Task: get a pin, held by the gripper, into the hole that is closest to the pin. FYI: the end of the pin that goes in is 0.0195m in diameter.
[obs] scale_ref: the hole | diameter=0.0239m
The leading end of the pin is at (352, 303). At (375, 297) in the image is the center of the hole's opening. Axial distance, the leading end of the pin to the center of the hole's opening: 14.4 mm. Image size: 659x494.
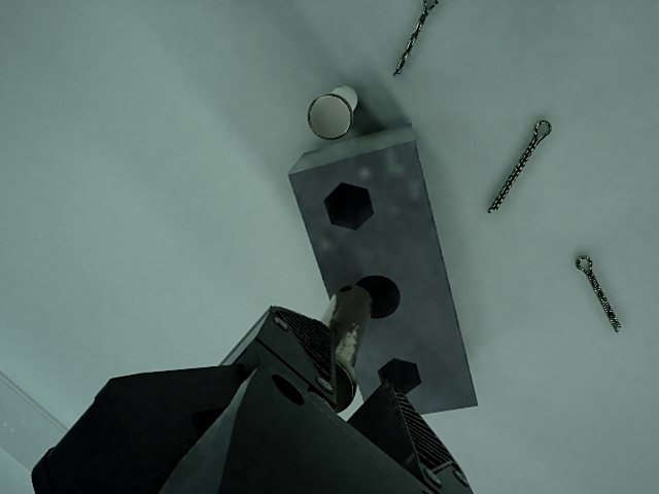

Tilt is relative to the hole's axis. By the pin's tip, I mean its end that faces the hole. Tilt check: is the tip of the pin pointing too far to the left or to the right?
right
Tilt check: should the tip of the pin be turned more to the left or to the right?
left
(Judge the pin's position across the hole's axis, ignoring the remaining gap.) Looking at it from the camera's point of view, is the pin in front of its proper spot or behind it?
front
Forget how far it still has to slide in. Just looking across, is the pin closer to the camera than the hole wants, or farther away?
closer
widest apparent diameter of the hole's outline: 49 px
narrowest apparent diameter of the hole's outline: 43 px
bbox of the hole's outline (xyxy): [351, 275, 400, 318]
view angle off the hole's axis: 28.0 deg
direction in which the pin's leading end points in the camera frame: [0.23, -0.34, 0.91]
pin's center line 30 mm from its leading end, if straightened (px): (347, 338)
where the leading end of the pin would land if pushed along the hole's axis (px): (354, 289)
